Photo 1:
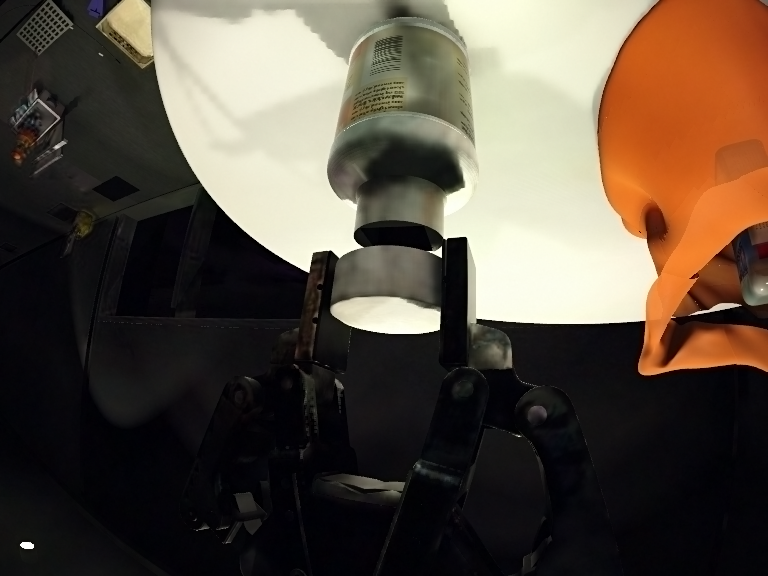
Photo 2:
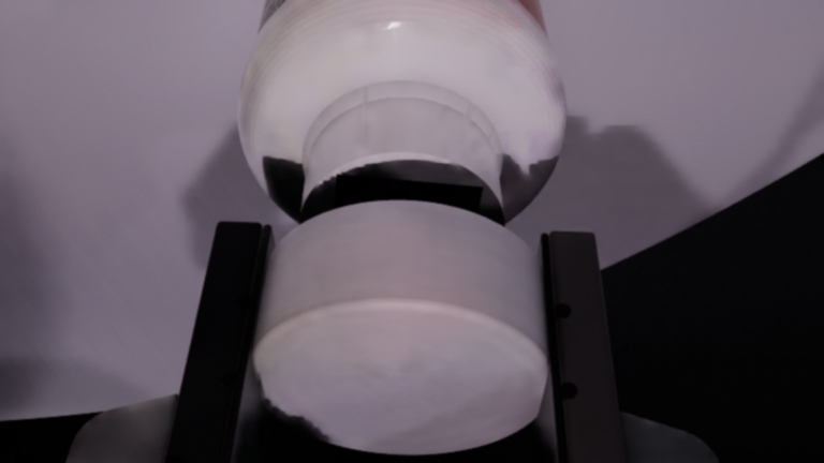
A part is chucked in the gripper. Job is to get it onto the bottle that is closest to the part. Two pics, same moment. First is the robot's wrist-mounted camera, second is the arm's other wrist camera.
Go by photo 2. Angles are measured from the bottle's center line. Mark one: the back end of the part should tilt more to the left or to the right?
right
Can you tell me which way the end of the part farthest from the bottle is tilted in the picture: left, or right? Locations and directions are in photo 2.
Left
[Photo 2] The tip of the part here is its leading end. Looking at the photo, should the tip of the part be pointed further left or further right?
It should be pointed further left.
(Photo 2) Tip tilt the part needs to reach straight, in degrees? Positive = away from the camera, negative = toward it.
+6°
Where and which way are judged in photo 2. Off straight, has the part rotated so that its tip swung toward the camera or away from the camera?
Toward the camera
